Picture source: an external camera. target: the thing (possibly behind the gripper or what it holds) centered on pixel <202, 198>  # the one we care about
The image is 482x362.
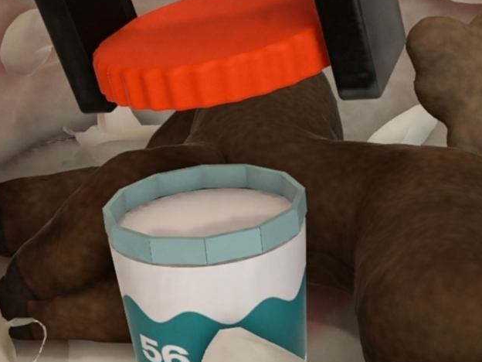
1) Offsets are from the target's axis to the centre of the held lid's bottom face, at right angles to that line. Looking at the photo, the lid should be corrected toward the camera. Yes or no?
No

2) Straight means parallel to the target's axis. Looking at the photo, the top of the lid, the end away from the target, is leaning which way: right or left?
left

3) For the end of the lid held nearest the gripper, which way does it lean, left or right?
left

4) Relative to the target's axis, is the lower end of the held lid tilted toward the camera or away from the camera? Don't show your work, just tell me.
Away

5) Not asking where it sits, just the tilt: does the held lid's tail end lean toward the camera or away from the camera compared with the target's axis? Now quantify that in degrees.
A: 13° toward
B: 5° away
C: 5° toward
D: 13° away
C

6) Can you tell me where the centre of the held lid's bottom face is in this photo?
(230, 56)

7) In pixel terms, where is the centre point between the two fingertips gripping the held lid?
(237, 96)

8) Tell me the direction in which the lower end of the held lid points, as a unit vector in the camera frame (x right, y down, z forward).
[0.27, 0.91, 0.31]

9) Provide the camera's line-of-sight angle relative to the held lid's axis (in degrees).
73°

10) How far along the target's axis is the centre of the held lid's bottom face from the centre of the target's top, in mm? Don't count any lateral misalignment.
36.6 mm

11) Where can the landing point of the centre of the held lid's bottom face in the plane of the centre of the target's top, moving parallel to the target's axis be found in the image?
(249, 231)

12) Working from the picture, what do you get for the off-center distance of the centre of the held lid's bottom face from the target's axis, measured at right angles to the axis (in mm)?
23.2 mm
